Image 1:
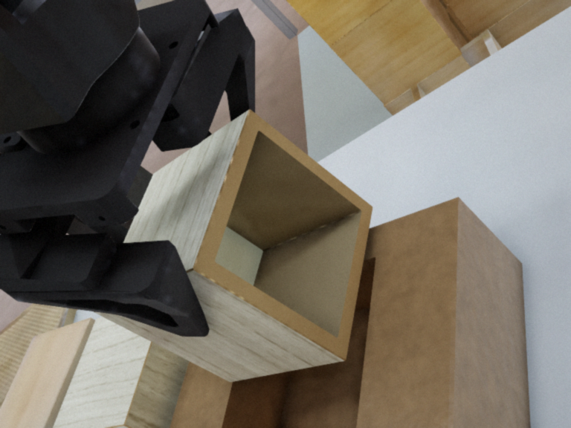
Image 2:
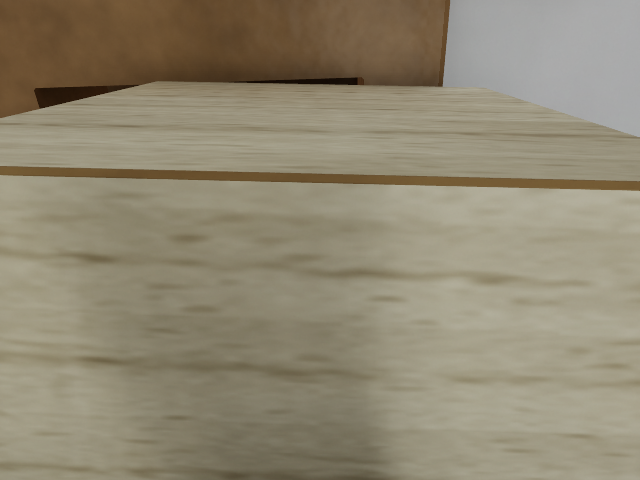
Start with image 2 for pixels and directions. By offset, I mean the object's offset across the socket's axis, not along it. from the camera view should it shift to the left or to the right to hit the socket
to the left
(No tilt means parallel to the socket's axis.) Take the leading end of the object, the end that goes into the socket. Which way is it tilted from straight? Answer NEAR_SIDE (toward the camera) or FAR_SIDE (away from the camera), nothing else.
FAR_SIDE
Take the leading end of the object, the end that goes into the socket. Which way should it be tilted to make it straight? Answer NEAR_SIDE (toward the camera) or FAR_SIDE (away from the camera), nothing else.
NEAR_SIDE
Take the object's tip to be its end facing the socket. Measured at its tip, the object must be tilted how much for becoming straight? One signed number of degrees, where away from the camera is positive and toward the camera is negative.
-4.1°
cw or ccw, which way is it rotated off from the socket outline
cw
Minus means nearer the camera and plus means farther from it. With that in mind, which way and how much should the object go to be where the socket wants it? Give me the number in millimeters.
+10.2 mm
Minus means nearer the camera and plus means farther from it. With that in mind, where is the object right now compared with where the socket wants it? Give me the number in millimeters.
-10.2 mm
